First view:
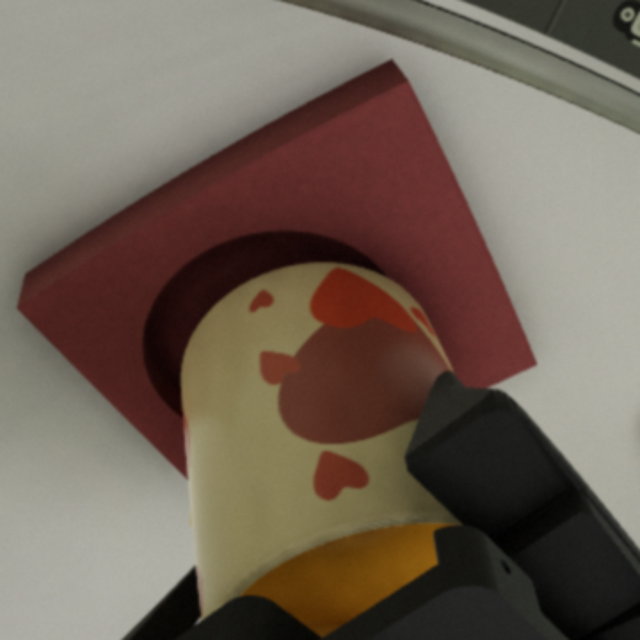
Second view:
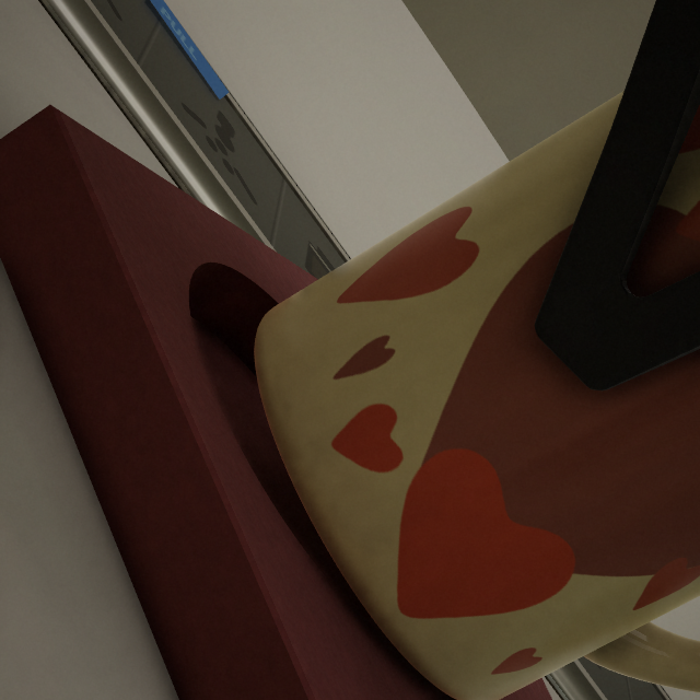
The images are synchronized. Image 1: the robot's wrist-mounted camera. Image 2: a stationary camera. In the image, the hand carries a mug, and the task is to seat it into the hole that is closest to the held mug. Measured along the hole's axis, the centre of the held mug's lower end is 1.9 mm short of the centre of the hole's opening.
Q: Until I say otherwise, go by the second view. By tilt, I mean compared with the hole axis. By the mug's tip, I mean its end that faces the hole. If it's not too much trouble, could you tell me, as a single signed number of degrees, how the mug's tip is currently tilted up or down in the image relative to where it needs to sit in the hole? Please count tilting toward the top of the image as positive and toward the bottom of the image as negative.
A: +2°

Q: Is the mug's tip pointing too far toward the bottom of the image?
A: No

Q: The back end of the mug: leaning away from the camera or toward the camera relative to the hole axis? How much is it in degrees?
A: Away, 1°
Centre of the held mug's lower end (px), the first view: (308, 366)
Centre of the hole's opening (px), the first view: (275, 345)
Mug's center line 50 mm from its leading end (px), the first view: (339, 482)
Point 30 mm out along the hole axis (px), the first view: (286, 410)
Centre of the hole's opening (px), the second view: (325, 455)
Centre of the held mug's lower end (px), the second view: (371, 509)
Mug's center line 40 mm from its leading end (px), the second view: (564, 400)
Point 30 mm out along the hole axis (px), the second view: (464, 368)
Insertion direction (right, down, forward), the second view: [-0.82, 0.52, 0.24]
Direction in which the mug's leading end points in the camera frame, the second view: [-0.84, 0.49, 0.23]
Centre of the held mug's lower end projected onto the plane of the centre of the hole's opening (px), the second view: (362, 515)
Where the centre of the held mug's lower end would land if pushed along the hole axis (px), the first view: (307, 362)

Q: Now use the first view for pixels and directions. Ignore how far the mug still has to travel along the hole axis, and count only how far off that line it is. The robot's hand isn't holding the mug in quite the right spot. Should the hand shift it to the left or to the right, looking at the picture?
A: It should shift it to the left.

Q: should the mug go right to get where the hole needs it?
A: no
